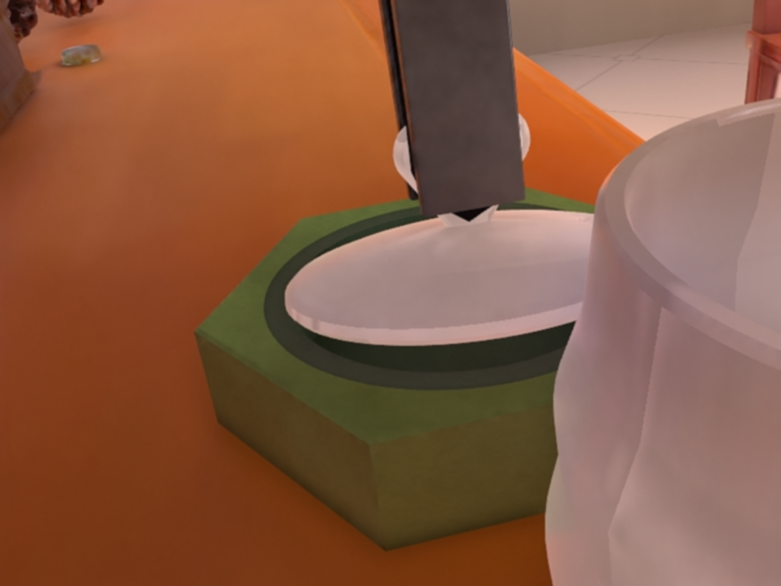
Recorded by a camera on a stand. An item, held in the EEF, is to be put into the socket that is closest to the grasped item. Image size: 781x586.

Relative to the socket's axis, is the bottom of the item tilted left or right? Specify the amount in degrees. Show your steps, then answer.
Bottom at (468, 276)
10 mm back along its center line: (462, 229)
If it were straight, that would be at (465, 232)
The difference has a component of 2.5 px left
At about 5.02 px/mm, that's 2.5 / 5.02 = 0.5 mm
Its top leans asin(0.5 / 10) = 3° that way, so its bottom points right
Answer: Right, 3 degrees
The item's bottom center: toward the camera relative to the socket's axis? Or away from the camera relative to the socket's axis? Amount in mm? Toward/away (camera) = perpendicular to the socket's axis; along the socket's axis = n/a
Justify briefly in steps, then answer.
Bottom at (468, 276), socket at (453, 277)
Gap along the axis ≈ 9.2 mm
Pushed straight in, it lands at (471, 315)
Its miss has a component of 39.3 px toward the camera
Scale that way ≈ 2.23 px/mm
Offset = 39.3 / 2.23 = 17.6 mm
Answer: Toward, 17.6 mm
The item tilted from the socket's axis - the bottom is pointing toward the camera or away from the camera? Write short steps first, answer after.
Bottom at (468, 276)
10 mm back along its center line: (462, 229)
If it were straight, that would be at (465, 232)
The difference has a component of 4.1 px away from the camera
At about 2.11 px/mm, that's 4.1 / 2.11 = 1.9 mm
Its top leans asin(1.9 / 10) = 11° that way, so its bottom points toward the camera
Answer: Toward
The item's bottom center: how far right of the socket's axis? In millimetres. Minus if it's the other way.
3.2
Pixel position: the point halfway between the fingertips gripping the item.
(463, 194)
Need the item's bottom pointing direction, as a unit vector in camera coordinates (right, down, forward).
[0.15, 0.94, 0.29]
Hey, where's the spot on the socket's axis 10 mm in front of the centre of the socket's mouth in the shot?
(450, 237)
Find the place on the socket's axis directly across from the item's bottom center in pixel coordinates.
(450, 241)
